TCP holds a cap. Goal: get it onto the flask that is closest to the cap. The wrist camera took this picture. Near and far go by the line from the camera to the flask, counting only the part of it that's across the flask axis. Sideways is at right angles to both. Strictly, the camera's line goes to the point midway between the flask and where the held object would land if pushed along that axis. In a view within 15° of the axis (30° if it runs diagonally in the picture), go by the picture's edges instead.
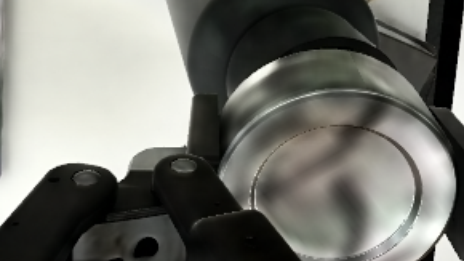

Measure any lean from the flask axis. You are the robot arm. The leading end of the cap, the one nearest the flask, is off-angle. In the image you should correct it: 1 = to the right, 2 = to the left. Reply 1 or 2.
2
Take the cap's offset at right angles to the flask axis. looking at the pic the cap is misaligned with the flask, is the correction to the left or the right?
to the right
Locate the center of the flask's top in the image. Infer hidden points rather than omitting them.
x=326, y=115
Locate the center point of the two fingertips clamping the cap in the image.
x=314, y=124
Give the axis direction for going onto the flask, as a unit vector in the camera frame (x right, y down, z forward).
[-0.15, -0.34, 0.93]
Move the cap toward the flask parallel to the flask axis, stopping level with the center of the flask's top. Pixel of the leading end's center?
x=301, y=117
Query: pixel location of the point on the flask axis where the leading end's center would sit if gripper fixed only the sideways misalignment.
x=347, y=145
